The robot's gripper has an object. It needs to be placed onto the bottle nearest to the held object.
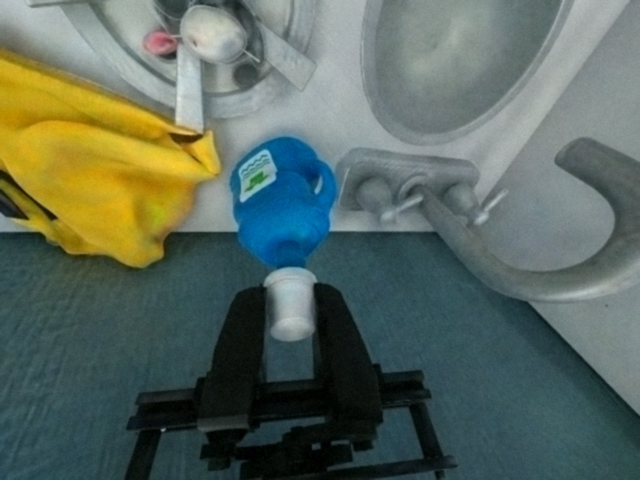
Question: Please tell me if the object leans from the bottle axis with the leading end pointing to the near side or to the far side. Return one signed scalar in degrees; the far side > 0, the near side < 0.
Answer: 0
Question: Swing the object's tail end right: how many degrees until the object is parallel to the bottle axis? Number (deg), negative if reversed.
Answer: 6
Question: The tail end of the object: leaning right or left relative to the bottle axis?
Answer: Left
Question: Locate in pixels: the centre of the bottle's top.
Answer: [291, 266]
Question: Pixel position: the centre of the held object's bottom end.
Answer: [290, 283]
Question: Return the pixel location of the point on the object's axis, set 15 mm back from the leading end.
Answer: [292, 311]
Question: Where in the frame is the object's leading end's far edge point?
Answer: [293, 298]
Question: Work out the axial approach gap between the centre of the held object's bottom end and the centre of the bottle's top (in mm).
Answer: 12.5
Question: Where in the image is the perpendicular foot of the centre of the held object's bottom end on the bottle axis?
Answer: [295, 285]
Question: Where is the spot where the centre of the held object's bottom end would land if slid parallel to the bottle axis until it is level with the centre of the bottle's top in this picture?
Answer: [287, 264]
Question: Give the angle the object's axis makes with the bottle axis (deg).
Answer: 6
